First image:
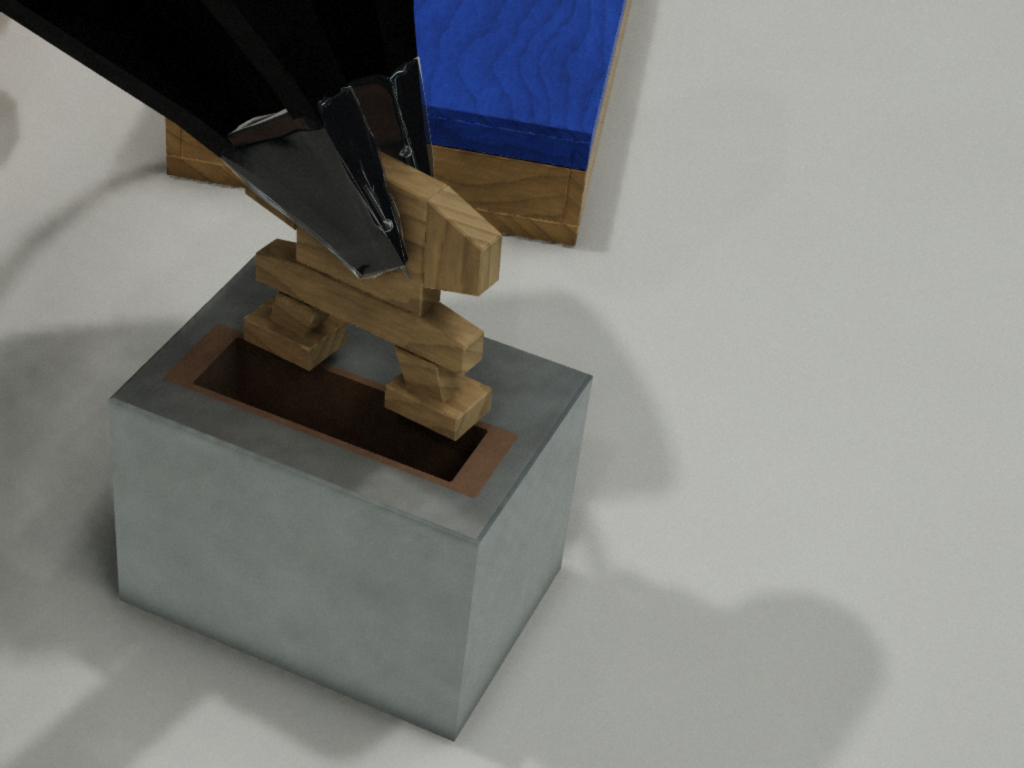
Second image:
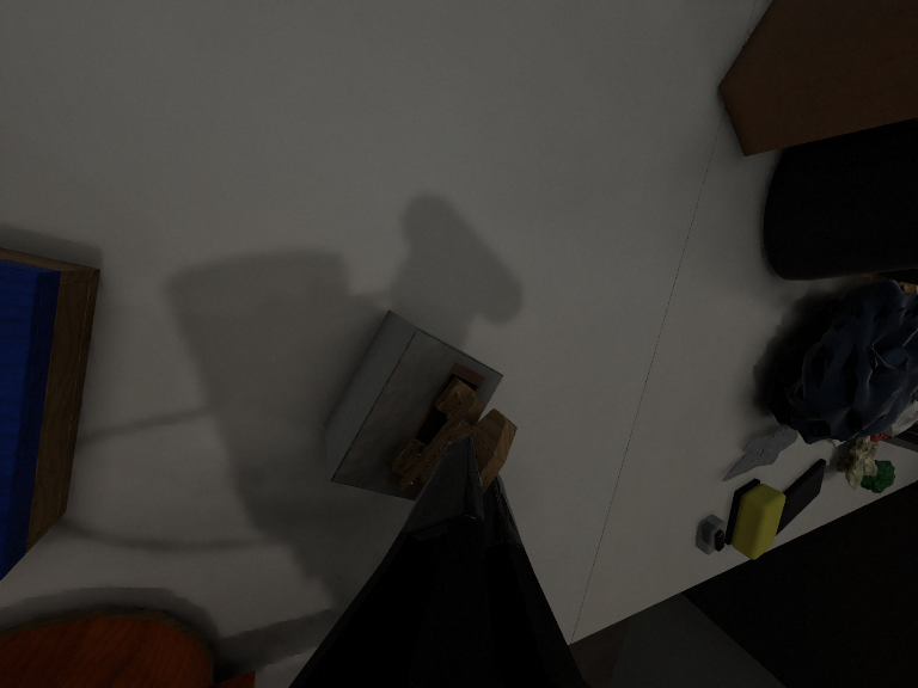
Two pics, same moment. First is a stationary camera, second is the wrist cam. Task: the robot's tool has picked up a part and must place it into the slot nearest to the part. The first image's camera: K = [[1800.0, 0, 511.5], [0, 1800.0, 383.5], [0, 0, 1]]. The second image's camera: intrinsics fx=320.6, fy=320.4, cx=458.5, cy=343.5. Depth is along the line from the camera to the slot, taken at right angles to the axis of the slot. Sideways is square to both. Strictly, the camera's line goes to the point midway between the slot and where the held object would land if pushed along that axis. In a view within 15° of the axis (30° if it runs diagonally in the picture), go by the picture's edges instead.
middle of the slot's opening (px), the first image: [340, 406]
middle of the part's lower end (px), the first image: [365, 374]
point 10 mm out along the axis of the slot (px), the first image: [342, 362]
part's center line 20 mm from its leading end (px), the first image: [367, 281]
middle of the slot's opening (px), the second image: [437, 428]
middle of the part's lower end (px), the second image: [430, 425]
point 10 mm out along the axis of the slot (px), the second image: [445, 440]
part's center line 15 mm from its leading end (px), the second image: [442, 444]
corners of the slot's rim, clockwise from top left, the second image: [451, 373], [477, 386], [423, 481], [394, 473]
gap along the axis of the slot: 3.4 mm
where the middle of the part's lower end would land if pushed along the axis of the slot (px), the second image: [427, 421]
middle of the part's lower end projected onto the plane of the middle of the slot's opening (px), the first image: [364, 389]

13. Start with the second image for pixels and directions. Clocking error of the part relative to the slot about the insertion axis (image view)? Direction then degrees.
CW 9.2 deg

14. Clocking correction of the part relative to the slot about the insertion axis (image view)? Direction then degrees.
CCW 9.2 deg

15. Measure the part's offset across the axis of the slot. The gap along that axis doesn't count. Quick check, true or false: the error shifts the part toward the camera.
True

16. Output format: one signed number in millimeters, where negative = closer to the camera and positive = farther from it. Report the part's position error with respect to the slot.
-6.3

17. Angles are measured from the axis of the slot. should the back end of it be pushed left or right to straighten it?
right

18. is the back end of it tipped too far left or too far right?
left
